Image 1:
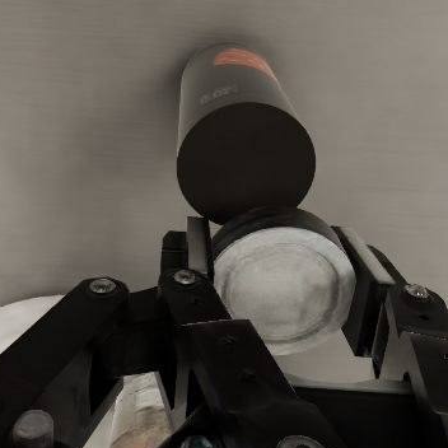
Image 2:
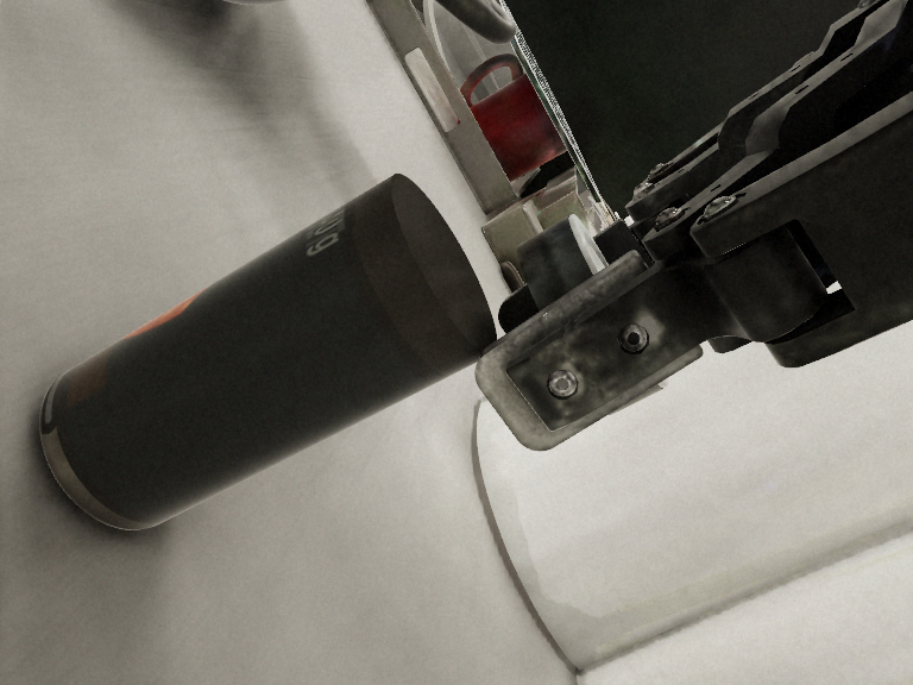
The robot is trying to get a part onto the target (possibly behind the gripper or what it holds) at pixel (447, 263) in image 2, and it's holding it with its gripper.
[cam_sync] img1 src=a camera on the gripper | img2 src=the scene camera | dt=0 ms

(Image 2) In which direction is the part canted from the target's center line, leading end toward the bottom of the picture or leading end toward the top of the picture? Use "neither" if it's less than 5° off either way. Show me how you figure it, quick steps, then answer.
Leading end at x=565, y=328
10 mm back along its center line: x=608, y=305
If it were straight, that would be at x=609, y=307
The difference has a component of 1.2 px toward the top of the picture
At about 4.84 px/mm, that's 1.2 / 4.84 = 0.2 mm
Its back end leans asin(0.2 / 10) = 1° that way, so its leading end points toward the bottom of the picture
Final answer: neither
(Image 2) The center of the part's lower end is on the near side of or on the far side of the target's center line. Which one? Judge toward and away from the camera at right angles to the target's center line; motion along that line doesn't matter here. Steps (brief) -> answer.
Image 2: leading end at x=565, y=328, target at x=447, y=263
Image 1: leading end at x=272, y=268, target at x=245, y=168
Let g be the gap along the axis, d the offset away from image 2's camera, and s the offset downward in image 2
s ≈ 23.0 mm
In image 2 it looks 15.3 mm out along the axis: 0.97 g + 0.23 d - 0.02 s = 15.3
In image 1 it looks 1.3 mm across the axis (right is positive): 0.89 d - 0.46 s = 1.3
Solving: g = 13.1 mm, d = 13.3 mm
Final answer: Far side
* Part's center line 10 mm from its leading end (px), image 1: x=278, y=289
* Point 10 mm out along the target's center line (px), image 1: x=249, y=184
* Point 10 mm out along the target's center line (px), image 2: x=490, y=239
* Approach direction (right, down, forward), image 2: [-0.86, 0.45, 0.27]
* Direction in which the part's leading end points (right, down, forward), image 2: [-0.84, 0.47, 0.27]
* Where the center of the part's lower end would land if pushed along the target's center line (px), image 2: x=511, y=356
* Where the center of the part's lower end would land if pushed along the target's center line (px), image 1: x=267, y=244
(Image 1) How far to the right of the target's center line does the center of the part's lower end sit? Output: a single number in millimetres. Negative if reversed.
+1.1
